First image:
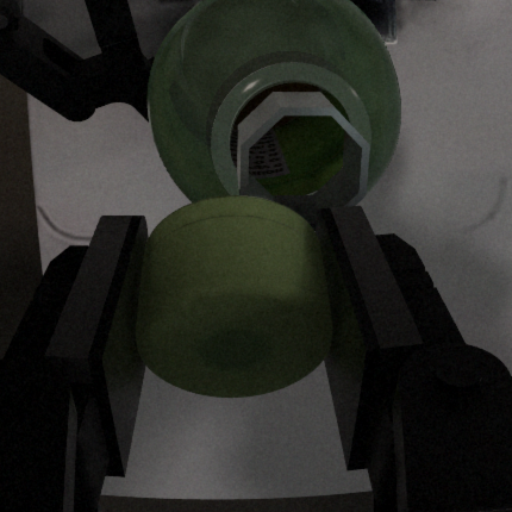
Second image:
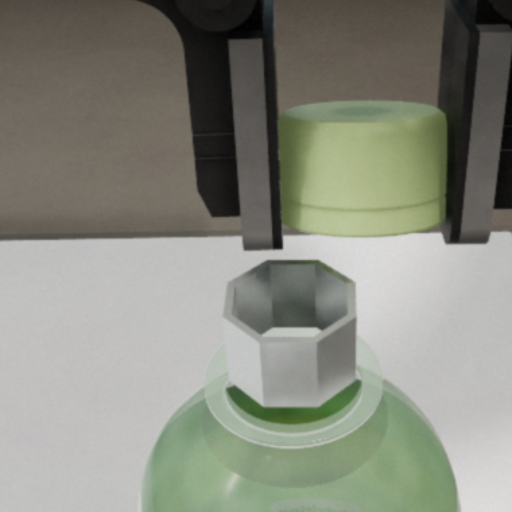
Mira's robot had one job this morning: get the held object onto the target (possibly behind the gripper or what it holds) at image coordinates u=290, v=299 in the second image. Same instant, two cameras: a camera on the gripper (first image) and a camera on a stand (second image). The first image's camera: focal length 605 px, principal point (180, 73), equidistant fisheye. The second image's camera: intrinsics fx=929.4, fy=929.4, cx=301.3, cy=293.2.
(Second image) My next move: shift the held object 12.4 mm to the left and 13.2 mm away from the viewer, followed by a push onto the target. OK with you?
Not yet. That move goes the wrong way. Tilt the held object's rear end 19° toward the viewer, pivoting on its leading end. Move the held object 12.4 mm to the left and 13.2 mm toward the viewer. Then guide it straight on.
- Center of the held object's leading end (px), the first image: (232, 263)
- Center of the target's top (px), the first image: (305, 171)
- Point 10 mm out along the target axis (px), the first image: (314, 190)
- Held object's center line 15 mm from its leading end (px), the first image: (234, 335)
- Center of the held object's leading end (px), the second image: (361, 214)
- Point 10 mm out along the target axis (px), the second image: (288, 251)
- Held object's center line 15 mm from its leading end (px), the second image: (361, 128)
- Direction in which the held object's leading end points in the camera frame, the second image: [0.02, 0.94, 0.33]
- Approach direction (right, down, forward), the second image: [0.02, 0.78, 0.63]
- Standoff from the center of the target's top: 8.1 mm
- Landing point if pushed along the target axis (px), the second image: (361, 252)
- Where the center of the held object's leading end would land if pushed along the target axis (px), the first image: (231, 242)

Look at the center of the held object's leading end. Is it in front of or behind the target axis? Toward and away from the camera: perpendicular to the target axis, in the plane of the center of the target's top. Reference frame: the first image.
Behind

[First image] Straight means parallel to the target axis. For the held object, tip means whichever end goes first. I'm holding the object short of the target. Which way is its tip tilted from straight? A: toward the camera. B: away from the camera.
A

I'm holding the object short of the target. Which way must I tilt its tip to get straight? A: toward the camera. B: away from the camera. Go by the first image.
B
